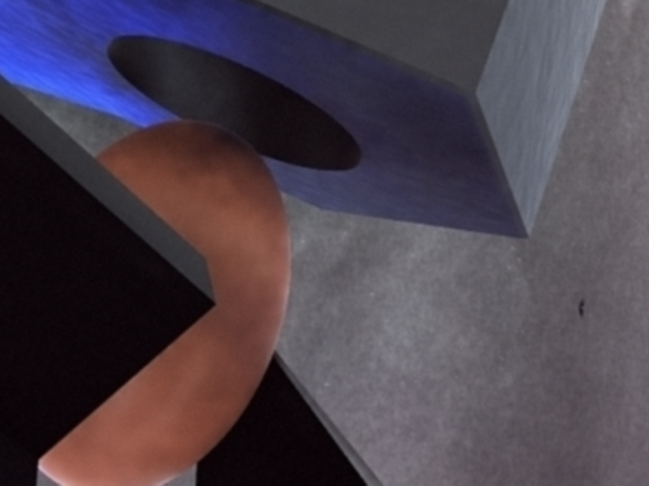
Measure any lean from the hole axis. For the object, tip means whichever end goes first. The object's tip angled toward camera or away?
away
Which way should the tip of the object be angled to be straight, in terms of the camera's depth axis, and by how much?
Toward the camera, 4°
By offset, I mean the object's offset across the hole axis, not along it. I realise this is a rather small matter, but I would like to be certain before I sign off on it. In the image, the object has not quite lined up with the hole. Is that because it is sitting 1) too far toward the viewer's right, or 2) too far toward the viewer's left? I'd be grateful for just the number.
1
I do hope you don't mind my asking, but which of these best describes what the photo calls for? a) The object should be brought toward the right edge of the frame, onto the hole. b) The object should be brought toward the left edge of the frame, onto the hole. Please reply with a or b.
b
